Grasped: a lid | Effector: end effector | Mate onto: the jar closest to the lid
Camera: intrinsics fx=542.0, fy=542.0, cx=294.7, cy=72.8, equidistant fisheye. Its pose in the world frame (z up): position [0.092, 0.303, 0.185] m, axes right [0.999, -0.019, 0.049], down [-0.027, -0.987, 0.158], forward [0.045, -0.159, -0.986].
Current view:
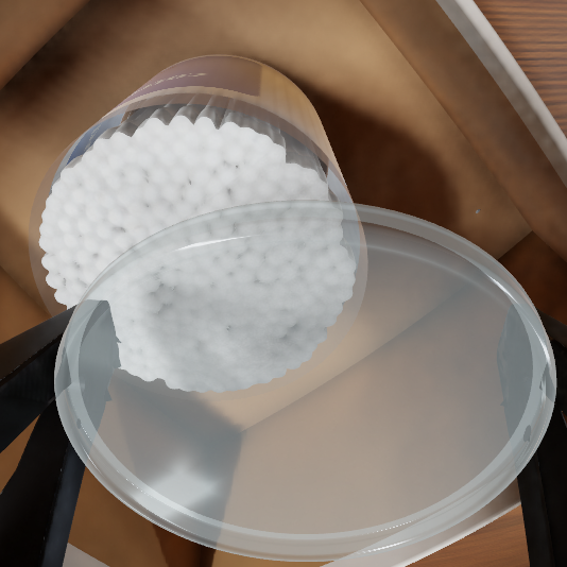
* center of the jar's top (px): (192, 274)
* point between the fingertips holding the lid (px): (307, 344)
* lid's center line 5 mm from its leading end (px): (304, 441)
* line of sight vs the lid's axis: 47 degrees
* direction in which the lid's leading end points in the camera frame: [0.02, -0.17, 0.98]
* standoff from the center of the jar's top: 36.7 mm
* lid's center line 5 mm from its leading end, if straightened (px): (307, 441)
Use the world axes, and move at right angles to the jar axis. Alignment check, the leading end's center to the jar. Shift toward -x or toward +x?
-x
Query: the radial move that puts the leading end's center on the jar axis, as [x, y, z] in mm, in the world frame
[-21.7, 7.6, 0.0]
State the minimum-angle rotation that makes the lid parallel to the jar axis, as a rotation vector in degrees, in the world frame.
[-1, 4, 0]
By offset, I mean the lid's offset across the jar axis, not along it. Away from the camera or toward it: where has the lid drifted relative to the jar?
Away from it
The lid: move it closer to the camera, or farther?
Closer
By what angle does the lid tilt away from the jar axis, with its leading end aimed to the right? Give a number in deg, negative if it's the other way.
4
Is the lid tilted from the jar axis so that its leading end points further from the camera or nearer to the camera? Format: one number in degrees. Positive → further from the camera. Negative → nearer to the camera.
-1
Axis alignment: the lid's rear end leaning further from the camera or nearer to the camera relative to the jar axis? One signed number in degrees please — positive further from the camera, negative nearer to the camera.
1
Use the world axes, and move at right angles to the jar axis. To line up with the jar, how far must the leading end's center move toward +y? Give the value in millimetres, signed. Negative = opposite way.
7.6
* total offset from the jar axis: 23.0 mm
